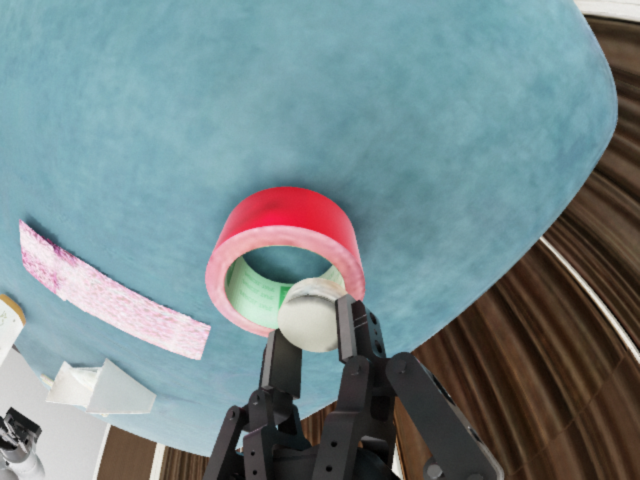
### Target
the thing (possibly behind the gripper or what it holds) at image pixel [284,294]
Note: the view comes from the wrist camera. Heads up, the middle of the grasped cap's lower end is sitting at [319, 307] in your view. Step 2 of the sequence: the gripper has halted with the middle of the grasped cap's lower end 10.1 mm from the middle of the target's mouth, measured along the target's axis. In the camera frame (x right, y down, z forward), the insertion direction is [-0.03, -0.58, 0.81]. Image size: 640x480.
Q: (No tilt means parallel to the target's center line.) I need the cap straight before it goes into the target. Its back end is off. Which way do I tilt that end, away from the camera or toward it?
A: Away from the camera.

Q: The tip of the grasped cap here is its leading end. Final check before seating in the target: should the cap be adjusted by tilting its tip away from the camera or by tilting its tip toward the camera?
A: It should be adjusted by tilting its tip 12.7° toward the camera.

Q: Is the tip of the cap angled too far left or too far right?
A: Too far right

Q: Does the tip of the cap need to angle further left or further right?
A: Further left
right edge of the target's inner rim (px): [345, 296]
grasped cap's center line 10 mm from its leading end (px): [316, 317]
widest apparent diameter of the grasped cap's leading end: 69 px
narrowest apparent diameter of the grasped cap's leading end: 55 px
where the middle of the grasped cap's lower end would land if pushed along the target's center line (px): [318, 294]
